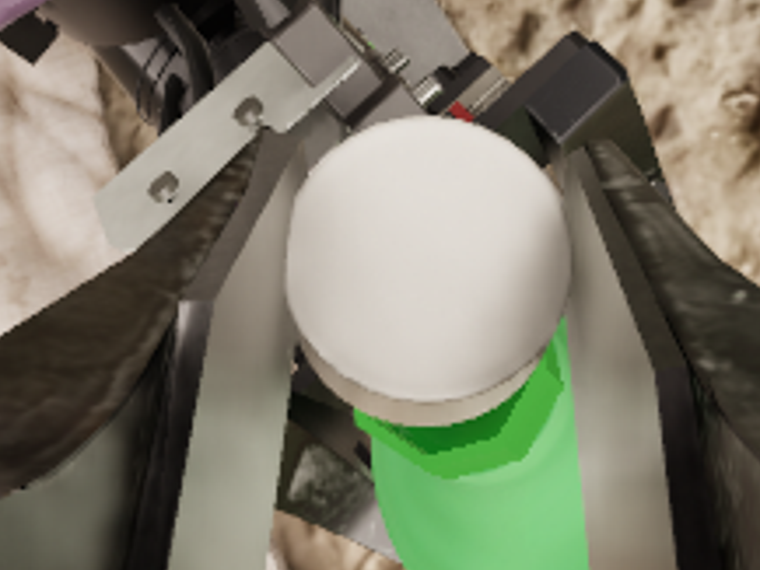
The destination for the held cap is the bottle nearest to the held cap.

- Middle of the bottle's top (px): (442, 356)
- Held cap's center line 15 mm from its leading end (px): (428, 250)
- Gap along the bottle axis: 8 mm
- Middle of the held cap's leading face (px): (424, 288)
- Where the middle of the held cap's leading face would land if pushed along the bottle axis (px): (441, 304)
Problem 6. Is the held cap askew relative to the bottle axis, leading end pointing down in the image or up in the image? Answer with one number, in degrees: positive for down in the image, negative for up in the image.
+2
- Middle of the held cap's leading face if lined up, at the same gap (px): (425, 343)
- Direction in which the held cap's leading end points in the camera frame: [-0.04, 0.47, 0.88]
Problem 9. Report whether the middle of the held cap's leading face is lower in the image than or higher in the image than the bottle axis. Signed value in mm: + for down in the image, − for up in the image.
-6
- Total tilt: 16°
